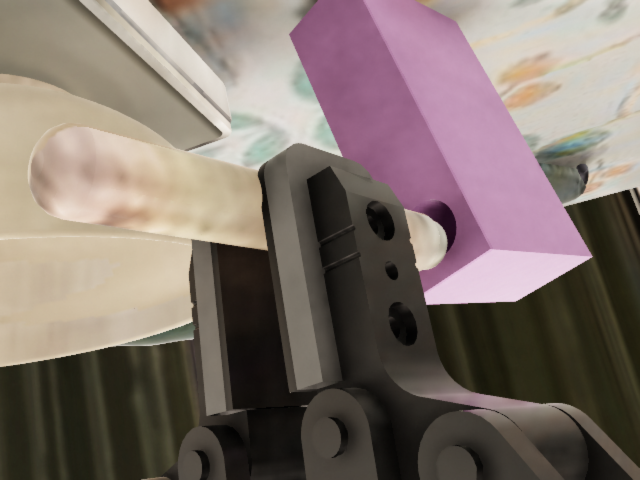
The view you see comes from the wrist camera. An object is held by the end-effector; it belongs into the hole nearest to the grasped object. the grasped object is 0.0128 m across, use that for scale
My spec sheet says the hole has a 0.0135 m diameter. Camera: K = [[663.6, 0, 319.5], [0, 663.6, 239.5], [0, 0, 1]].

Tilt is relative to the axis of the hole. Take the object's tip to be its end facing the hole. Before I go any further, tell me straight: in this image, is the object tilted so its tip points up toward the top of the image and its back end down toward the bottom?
No

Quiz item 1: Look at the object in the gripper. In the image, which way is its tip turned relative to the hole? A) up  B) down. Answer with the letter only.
B

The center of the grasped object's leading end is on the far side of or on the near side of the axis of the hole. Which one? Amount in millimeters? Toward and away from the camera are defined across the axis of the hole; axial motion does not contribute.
Near side, 1 mm

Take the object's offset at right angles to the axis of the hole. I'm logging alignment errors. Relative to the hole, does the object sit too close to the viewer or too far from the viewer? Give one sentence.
It sits too close to the viewer.

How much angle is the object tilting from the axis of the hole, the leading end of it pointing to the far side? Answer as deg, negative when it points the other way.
0

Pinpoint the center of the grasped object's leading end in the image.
[428, 245]

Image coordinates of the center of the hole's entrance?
[430, 229]

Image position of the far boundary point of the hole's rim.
[406, 227]

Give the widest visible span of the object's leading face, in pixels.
50 px

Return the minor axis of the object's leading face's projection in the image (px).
41 px

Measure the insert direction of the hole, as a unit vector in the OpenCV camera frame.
[0.70, 0.05, 0.71]

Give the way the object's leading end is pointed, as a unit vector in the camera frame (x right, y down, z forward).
[0.69, 0.12, 0.72]

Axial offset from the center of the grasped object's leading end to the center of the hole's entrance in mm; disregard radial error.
2 mm

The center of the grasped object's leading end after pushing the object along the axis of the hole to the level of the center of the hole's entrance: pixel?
[434, 245]

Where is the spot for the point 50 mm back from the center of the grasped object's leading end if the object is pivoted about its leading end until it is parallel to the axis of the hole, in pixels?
[251, 232]
